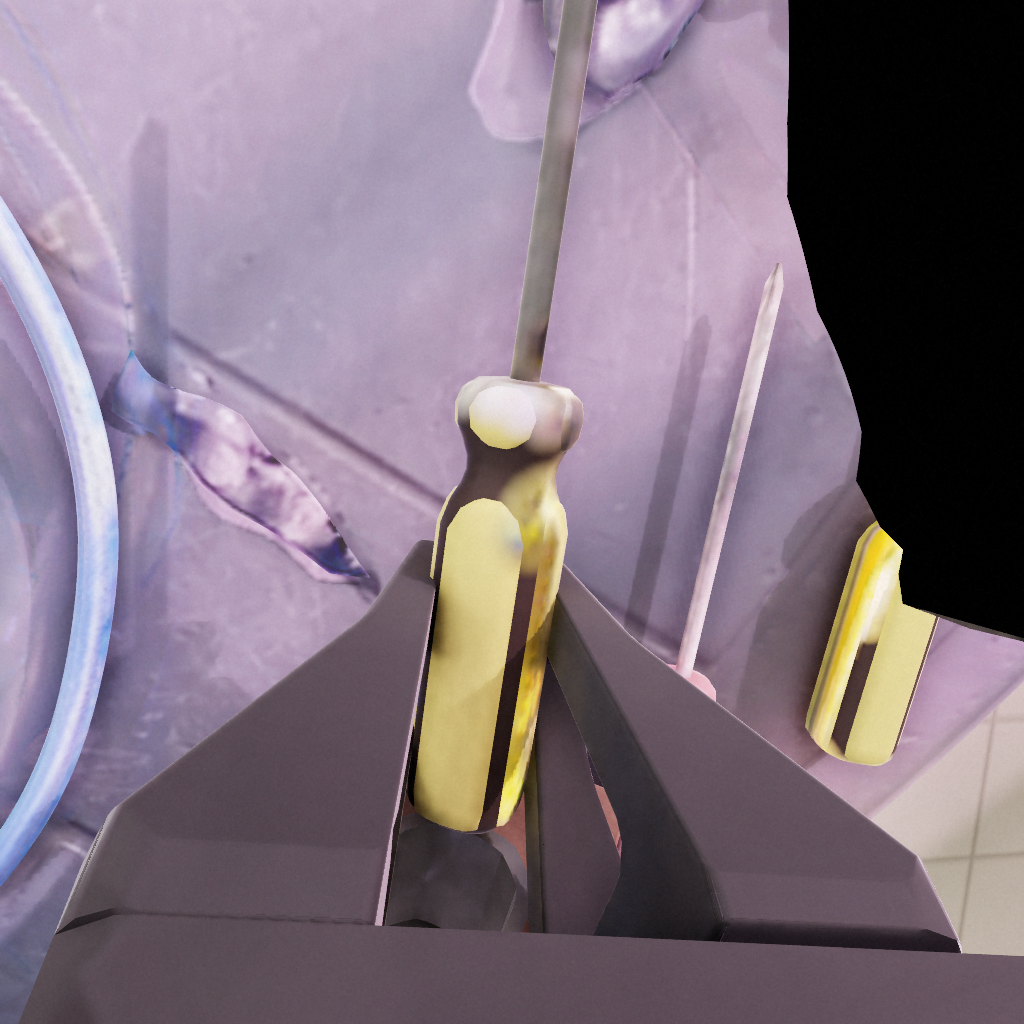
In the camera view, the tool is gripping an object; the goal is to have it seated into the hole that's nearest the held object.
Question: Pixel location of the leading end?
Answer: (461, 812)
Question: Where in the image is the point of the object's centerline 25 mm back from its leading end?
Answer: (483, 660)
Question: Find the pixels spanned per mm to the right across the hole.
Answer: 6.6
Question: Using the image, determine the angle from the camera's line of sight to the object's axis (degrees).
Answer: 55
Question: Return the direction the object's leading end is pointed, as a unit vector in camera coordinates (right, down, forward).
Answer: [-0.14, 0.96, 0.24]
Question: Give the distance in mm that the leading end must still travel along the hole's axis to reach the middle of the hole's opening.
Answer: 11.1 mm
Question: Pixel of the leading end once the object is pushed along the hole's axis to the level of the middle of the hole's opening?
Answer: (448, 856)
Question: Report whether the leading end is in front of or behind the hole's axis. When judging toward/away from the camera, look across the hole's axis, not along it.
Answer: behind
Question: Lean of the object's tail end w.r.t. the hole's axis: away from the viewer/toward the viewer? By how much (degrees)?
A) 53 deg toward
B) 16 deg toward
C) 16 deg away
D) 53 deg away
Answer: C
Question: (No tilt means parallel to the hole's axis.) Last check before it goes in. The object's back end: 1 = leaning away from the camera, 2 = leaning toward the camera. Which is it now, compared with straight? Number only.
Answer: 1
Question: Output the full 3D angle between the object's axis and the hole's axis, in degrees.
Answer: 17
